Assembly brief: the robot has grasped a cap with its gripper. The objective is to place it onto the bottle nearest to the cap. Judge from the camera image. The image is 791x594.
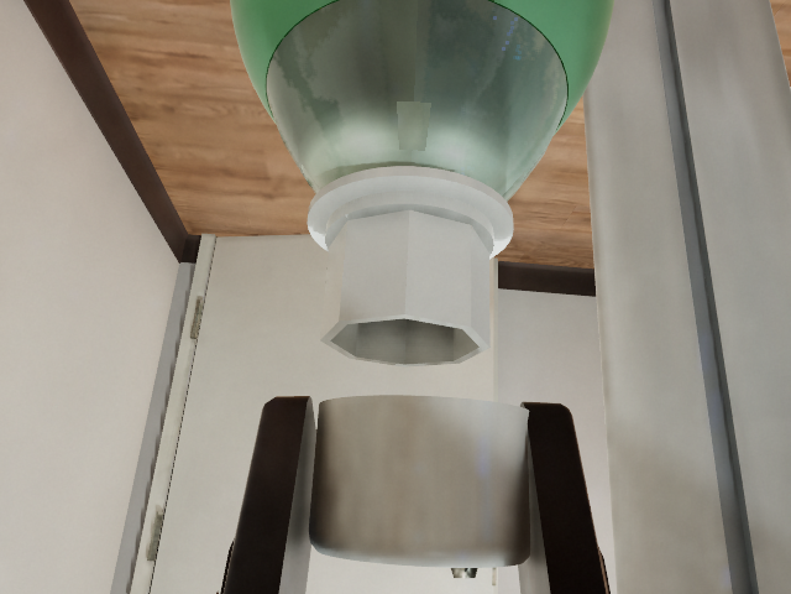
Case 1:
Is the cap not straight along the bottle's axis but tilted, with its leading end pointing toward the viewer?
yes
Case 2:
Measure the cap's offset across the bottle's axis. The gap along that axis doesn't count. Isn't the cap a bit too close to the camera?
No
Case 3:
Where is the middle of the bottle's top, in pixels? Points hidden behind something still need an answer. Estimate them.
[405, 345]
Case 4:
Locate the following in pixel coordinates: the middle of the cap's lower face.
[424, 410]
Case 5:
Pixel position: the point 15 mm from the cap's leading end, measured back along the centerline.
[420, 522]
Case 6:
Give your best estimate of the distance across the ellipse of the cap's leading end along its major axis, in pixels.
213 px
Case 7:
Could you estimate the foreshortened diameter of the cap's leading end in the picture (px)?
26 px
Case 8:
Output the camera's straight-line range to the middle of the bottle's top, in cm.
9.0 cm
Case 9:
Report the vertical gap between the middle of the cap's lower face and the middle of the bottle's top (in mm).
9 mm
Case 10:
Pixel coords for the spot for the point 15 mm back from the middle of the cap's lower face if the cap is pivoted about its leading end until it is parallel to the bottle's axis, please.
[419, 522]
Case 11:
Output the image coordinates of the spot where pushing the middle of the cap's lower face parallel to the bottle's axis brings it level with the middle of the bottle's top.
[426, 350]
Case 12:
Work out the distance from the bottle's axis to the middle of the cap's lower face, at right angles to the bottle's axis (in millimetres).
4 mm
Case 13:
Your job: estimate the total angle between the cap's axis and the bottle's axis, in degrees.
5°
